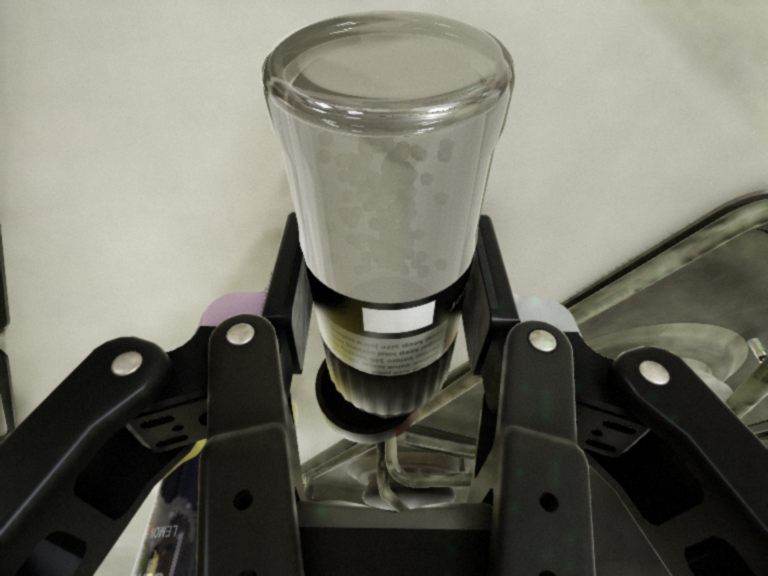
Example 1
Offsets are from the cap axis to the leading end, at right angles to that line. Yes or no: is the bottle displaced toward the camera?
Yes
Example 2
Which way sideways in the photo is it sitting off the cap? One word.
right
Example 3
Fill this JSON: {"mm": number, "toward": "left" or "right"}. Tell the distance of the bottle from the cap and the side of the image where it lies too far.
{"mm": 8.0, "toward": "right"}
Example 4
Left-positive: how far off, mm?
-8.0 mm
